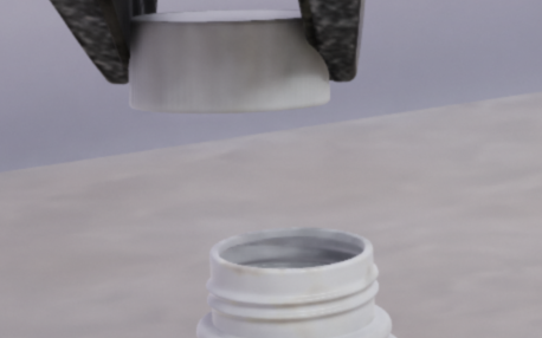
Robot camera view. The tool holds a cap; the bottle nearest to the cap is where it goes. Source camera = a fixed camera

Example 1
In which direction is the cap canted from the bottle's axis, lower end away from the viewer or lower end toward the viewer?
toward
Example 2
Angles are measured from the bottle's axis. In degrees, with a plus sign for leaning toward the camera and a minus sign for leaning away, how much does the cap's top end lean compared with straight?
-7°
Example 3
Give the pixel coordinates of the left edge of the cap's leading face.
(129, 106)
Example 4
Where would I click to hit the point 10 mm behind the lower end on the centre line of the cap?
(227, 33)
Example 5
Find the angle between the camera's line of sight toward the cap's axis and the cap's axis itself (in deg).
85°
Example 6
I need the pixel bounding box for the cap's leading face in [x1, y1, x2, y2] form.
[129, 94, 329, 113]
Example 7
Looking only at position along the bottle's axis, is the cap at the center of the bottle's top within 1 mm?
no
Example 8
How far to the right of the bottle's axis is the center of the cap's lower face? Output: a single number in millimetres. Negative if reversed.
-8
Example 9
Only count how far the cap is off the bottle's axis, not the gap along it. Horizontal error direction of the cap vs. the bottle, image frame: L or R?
L
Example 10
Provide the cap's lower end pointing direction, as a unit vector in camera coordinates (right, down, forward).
[0.03, 0.99, 0.12]
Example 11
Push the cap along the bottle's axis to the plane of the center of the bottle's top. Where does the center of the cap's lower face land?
(236, 269)
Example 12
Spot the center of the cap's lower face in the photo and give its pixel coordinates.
(229, 103)
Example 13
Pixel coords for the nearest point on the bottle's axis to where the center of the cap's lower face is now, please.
(285, 85)
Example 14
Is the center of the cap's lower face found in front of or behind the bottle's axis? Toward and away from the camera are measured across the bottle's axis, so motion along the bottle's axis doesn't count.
in front
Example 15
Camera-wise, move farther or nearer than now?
Farther
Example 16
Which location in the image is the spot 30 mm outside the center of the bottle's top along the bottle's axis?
(284, 50)
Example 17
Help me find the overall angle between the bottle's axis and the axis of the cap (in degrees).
7°
